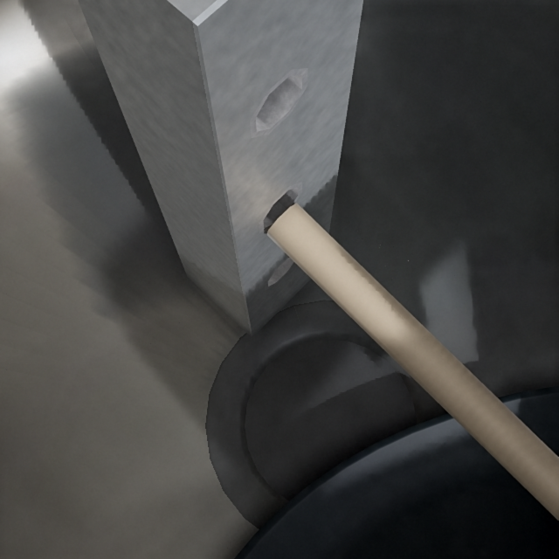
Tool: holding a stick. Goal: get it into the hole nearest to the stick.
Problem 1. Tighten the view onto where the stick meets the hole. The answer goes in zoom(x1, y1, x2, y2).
zoom(210, 130, 390, 310)
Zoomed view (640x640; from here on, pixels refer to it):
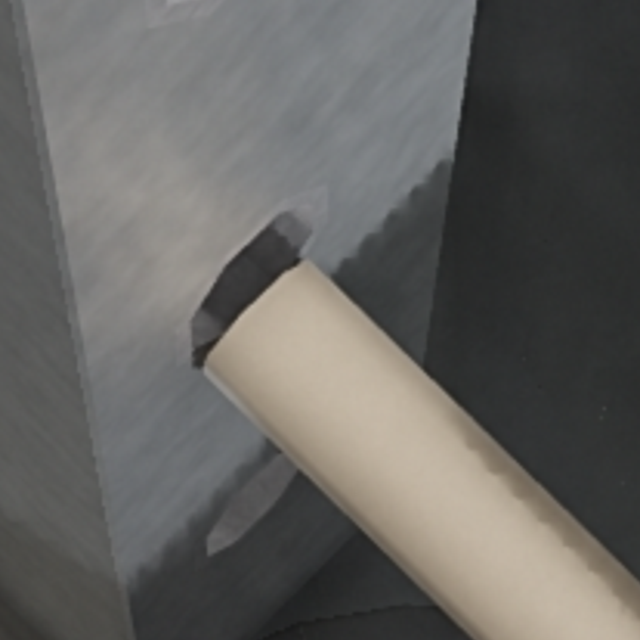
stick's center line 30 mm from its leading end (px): (560, 615)
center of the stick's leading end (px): (254, 315)
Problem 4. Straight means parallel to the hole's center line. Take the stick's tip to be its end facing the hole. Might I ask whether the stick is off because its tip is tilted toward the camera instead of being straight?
Yes
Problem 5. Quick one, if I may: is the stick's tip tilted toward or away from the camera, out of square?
Toward
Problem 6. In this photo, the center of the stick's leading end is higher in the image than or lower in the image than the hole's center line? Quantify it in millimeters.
lower, 2.0 mm
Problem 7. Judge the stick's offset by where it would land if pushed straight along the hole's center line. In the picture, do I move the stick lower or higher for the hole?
Move it higher in the picture.
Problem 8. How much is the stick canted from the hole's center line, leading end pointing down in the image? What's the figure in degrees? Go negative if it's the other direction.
-3
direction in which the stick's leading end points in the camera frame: [-0.71, -0.70, 0.08]
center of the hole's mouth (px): (252, 275)
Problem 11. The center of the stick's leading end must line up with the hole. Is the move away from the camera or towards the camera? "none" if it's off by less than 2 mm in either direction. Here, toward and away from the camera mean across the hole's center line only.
none
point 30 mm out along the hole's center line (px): (570, 558)
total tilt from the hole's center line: 8 deg
